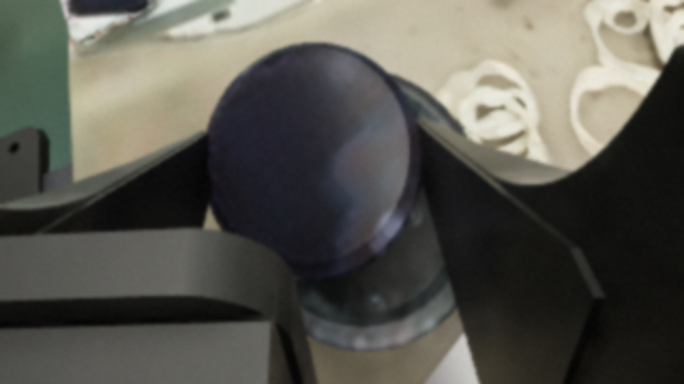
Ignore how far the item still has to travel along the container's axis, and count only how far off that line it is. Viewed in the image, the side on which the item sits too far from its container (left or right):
Left

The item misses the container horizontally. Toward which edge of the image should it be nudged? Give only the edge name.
right

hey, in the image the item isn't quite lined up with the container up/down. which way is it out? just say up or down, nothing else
up

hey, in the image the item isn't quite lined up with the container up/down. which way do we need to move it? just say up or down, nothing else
down

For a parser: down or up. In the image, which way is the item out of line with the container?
up
